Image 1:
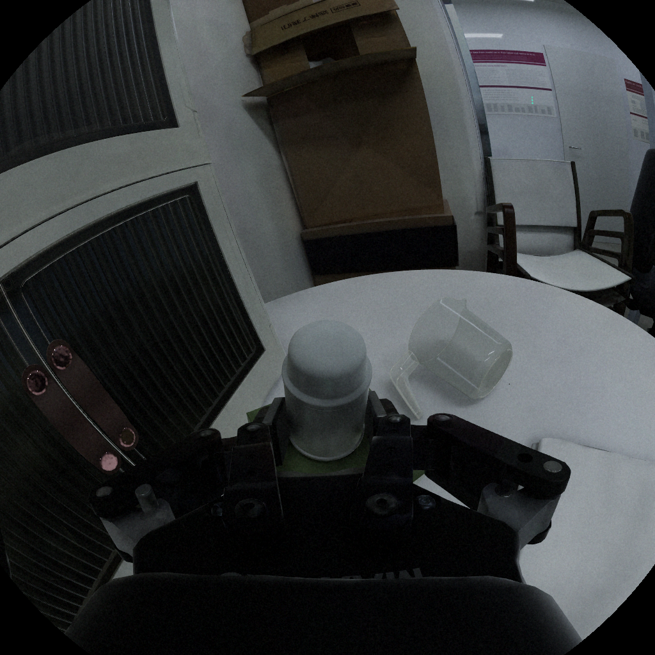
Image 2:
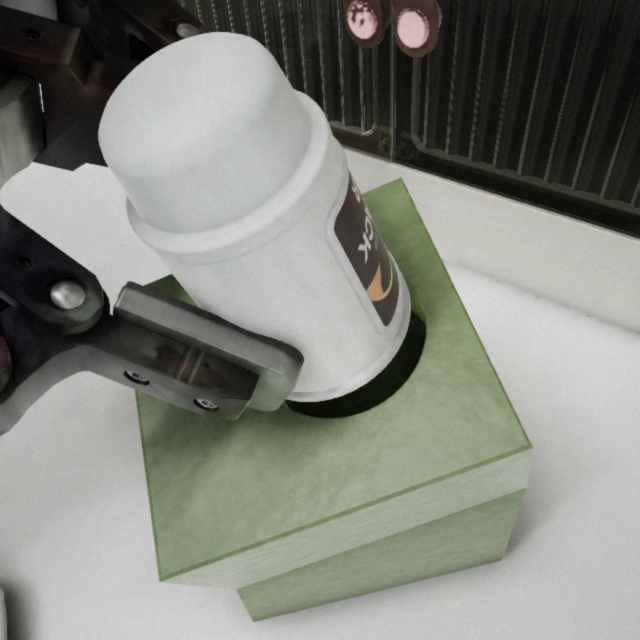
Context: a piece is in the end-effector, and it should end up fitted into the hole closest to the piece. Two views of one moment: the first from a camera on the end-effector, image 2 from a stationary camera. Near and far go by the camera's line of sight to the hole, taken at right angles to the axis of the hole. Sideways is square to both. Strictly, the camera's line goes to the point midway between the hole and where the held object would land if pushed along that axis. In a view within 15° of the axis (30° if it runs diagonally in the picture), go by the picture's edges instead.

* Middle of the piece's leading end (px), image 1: [325, 426]
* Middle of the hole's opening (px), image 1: [325, 427]
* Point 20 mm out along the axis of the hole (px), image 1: [328, 408]
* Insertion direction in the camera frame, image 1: [-0.09, 0.79, 0.61]
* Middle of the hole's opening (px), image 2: [336, 331]
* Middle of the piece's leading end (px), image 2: [323, 320]
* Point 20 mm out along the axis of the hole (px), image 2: [313, 293]
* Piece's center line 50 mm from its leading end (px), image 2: [226, 178]
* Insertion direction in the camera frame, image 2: [0.27, 0.43, 0.86]
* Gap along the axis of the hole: 5 mm
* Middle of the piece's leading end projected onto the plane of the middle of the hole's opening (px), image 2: [328, 328]
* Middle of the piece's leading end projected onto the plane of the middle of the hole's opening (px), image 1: [325, 430]
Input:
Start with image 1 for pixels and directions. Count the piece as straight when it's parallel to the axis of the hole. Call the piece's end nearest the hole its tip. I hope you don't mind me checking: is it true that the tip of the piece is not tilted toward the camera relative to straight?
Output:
Yes
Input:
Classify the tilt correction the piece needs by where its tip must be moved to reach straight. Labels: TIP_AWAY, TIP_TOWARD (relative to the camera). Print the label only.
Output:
TIP_TOWARD
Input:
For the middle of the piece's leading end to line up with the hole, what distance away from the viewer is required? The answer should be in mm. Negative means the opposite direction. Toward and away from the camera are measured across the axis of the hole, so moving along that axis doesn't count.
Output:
2
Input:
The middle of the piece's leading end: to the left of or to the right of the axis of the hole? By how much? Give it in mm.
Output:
0 mm
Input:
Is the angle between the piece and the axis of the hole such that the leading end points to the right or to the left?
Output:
Right
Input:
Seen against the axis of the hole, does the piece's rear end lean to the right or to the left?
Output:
Left
